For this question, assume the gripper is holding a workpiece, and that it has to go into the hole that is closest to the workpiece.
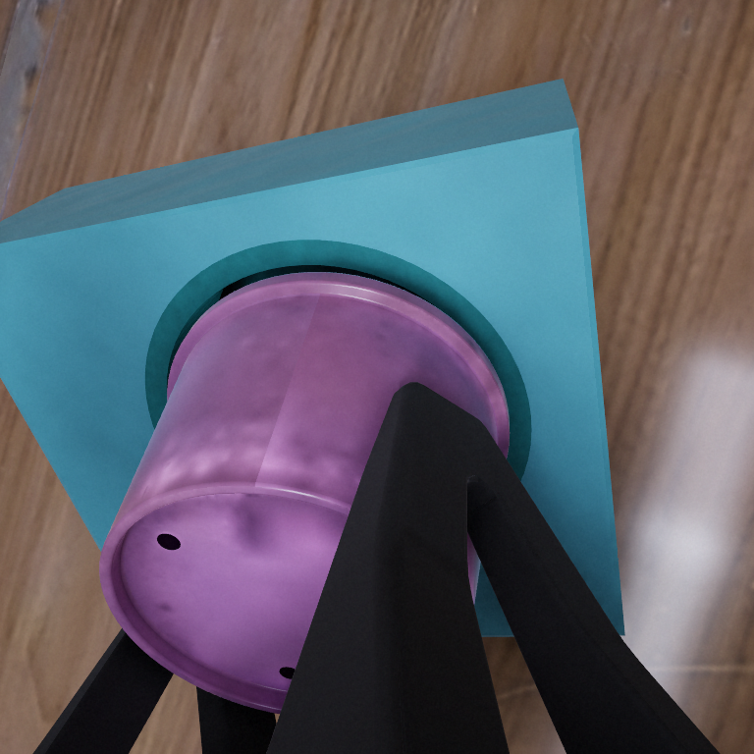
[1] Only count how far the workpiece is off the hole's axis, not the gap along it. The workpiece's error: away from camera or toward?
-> Toward the camera.
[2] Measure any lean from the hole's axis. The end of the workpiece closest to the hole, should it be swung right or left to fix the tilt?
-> It should be swung right.
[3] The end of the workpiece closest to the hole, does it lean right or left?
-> It leans left.
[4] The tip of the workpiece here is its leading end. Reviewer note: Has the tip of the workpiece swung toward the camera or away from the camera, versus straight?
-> The tip has swung 3° toward the camera.
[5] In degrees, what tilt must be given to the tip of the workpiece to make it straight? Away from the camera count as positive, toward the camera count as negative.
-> +3°
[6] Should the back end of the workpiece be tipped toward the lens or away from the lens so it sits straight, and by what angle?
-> Toward the lens, 3°
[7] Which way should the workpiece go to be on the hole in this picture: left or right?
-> left
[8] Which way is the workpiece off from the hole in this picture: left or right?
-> right
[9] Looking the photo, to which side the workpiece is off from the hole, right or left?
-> Right
